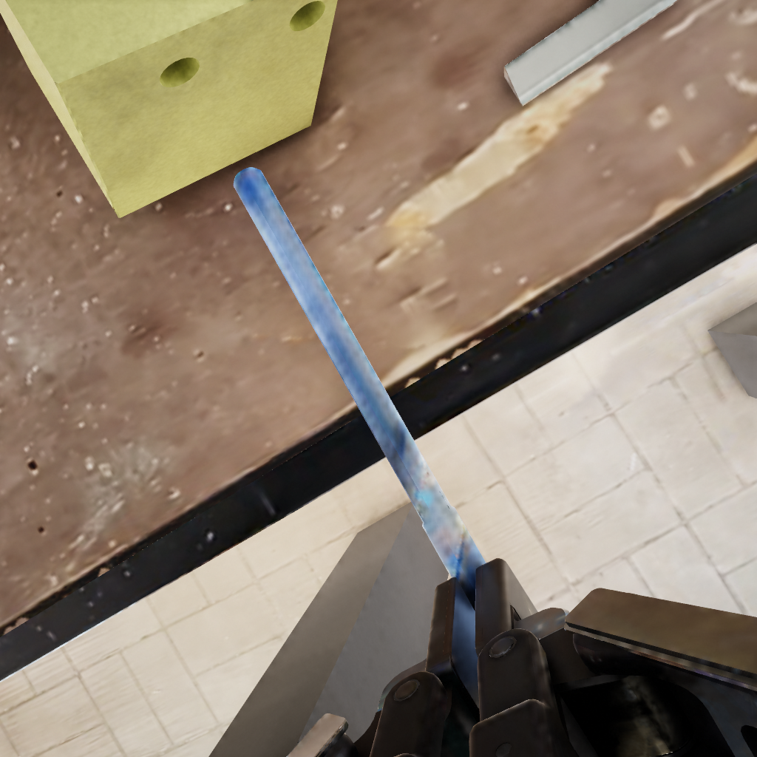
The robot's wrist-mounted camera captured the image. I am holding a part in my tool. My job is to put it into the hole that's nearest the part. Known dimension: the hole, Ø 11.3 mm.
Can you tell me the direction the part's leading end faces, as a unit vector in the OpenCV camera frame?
[-0.49, -0.87, 0.06]
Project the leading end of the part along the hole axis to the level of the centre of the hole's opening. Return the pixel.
(179, 64)
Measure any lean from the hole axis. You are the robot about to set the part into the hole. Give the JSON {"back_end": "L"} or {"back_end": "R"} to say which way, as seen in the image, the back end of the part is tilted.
{"back_end": "L"}
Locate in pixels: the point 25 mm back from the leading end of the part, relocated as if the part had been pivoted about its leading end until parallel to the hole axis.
(296, 259)
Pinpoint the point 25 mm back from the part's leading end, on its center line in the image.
(292, 259)
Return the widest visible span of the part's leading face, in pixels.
31 px
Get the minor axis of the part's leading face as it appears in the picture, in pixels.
13 px
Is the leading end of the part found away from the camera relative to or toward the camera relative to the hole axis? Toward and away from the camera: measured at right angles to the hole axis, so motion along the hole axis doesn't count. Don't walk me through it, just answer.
Toward
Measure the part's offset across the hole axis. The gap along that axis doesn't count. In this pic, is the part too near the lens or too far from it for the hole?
Too near
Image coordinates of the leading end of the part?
(244, 174)
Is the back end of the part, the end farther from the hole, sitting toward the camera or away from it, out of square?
Toward the camera
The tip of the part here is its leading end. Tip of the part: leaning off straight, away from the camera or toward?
Away
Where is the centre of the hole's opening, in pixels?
(179, 72)
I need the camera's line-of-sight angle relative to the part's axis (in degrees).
67°
